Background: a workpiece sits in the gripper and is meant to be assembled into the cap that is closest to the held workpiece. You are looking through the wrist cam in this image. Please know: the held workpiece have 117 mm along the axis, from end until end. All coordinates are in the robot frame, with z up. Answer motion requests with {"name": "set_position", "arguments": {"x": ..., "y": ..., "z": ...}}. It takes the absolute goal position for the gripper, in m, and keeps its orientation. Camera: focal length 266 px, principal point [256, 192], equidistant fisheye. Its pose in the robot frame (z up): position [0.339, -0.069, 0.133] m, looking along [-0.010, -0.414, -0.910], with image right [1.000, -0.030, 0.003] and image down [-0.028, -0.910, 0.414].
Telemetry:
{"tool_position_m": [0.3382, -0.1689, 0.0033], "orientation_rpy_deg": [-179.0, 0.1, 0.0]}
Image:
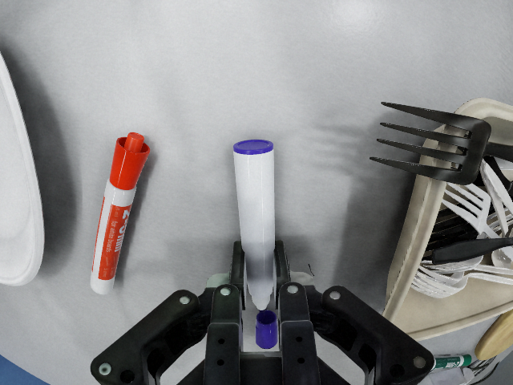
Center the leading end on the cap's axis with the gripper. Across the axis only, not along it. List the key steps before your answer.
Now at [0.3382, -0.1689, 0.0033]
Move by [0.0028, 0.0000, -0.0002]
x: 0.3382 + 0.0028 = 0.3410
y: -0.1689 + 0.0000 = -0.1689
z: 0.0033 - 0.0002 = 0.0031
=> {"name": "set_position", "arguments": {"x": 0.3410, "y": -0.1689, "z": 0.0031}}
